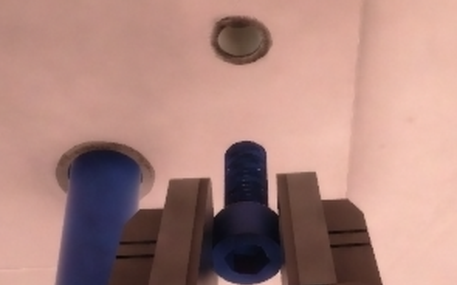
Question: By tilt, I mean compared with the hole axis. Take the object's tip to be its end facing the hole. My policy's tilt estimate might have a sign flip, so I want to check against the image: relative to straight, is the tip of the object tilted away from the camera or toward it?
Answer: The tip is tilted away from the camera.
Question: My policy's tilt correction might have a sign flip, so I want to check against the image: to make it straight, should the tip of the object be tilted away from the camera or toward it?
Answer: The tip should be tilted toward the camera.
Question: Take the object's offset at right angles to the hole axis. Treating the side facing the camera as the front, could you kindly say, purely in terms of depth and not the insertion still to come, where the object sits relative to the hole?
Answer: Behind it
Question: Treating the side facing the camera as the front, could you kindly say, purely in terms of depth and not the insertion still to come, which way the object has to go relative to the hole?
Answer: Toward the front
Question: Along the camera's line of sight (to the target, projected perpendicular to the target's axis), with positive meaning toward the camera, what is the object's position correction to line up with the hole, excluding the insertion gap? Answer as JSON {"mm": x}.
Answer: {"mm": 9.5}
